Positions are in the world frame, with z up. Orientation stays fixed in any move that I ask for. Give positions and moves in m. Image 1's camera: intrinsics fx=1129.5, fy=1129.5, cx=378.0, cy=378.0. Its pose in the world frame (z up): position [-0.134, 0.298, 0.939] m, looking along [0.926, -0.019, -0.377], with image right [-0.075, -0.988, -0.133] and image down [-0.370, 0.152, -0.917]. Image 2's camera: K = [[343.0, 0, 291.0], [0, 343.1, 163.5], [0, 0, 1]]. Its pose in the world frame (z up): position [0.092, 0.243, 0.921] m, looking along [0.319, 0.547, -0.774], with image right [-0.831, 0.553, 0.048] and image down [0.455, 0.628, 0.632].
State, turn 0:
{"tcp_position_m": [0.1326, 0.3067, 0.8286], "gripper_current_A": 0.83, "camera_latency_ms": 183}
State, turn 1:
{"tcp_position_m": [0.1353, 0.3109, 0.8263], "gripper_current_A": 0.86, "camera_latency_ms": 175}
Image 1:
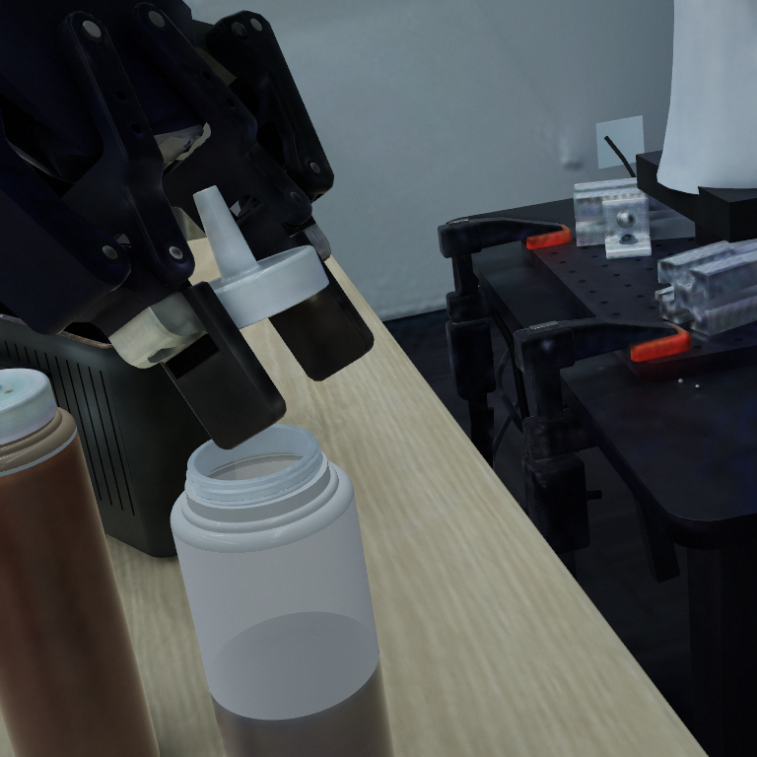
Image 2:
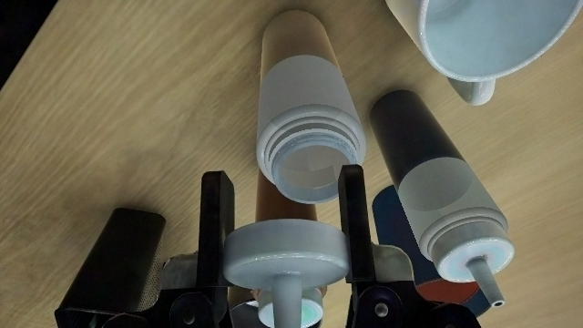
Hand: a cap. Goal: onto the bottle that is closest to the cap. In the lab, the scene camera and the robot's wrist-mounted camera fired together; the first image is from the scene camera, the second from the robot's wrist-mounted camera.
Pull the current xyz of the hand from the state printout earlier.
[0.1353, 0.3109, 0.8263]
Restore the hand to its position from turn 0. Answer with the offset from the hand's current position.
[-0.0027, -0.0042, 0.0023]
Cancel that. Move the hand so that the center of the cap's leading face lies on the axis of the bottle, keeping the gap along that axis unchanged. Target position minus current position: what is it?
[-0.0110, 0.0070, 0.0000]
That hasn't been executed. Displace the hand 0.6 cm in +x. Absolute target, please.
[0.1413, 0.3109, 0.8263]
